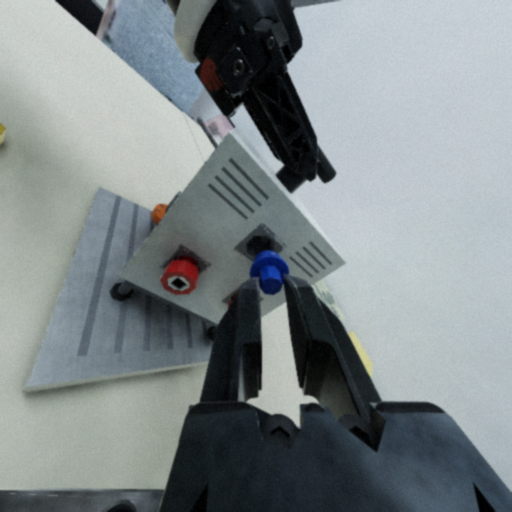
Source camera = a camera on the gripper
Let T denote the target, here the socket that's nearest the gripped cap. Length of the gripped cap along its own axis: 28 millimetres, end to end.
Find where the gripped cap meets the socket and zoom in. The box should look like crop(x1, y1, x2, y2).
crop(200, 210, 320, 330)
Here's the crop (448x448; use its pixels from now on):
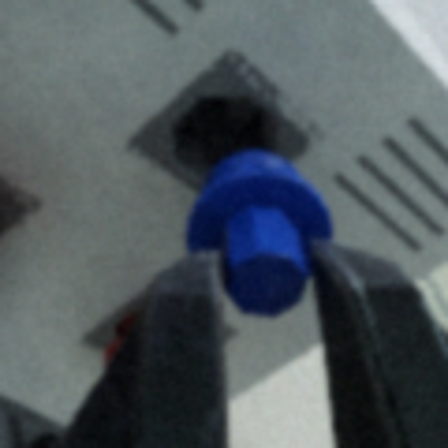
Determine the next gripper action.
Tilt the gripped cap's tail end 10 degrees away from the camera, pivoting on its leading end. Move the gripped cap 3.8 mm left and 2.6 mm towards the camera. Then slide it straight in.
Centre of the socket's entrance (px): (222, 141)
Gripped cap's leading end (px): (251, 191)
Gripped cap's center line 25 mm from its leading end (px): (264, 273)
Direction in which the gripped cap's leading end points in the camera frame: [-0.02, -0.45, 0.89]
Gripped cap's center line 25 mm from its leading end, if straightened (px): (270, 295)
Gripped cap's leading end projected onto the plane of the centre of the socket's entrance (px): (244, 149)
